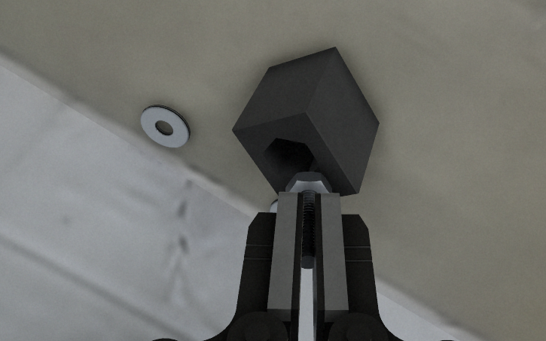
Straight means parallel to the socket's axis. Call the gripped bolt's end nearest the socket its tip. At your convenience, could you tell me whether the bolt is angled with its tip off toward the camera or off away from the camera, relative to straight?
Away
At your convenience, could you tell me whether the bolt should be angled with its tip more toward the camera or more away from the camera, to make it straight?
Toward
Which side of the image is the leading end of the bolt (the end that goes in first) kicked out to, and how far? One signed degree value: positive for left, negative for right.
14.3°
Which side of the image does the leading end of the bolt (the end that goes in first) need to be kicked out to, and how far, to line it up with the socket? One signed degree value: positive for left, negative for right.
-14.3°
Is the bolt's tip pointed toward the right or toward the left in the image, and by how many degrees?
Toward the left, 14.3°
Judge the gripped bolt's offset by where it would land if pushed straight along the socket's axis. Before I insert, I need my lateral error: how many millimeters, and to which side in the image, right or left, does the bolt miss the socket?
8 mm, right
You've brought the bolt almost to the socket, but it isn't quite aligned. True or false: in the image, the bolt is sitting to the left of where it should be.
False
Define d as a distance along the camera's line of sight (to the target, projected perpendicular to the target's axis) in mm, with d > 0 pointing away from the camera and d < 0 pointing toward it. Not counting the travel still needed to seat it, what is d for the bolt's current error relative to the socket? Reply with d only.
4
